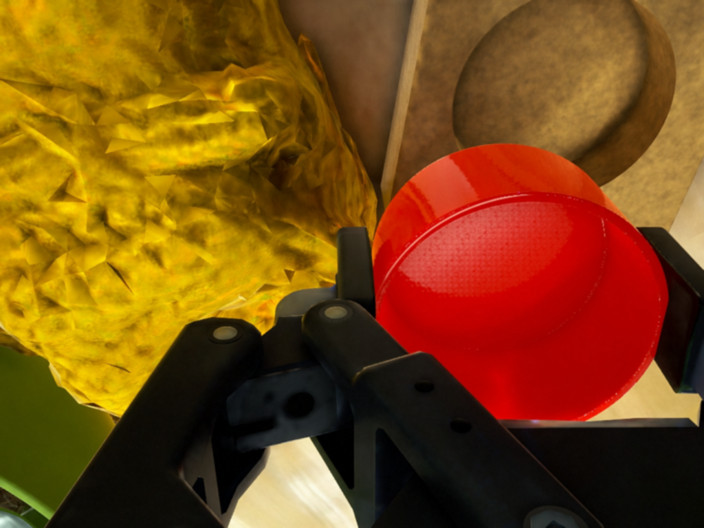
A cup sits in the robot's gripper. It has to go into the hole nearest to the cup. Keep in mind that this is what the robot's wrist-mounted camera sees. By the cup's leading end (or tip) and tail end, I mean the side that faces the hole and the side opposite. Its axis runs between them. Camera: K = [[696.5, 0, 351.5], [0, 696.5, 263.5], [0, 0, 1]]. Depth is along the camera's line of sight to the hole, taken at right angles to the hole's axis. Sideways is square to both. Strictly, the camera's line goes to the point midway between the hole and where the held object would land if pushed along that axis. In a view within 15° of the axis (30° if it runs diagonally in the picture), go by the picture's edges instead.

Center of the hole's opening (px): (563, 104)
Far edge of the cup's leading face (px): (542, 338)
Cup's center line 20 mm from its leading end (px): (505, 297)
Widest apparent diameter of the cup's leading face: 242 px
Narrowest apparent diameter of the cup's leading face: 206 px
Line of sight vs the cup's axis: 30 degrees
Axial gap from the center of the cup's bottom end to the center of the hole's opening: 38.6 mm
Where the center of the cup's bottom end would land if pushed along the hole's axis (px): (463, 182)
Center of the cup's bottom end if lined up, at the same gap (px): (612, 167)

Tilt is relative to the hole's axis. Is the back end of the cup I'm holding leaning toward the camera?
Yes.

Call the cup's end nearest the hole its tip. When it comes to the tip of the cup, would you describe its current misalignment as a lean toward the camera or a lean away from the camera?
Away

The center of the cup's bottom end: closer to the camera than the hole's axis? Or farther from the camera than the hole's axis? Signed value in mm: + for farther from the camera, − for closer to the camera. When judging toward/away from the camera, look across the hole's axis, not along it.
6.5

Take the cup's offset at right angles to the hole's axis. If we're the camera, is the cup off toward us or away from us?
away from us
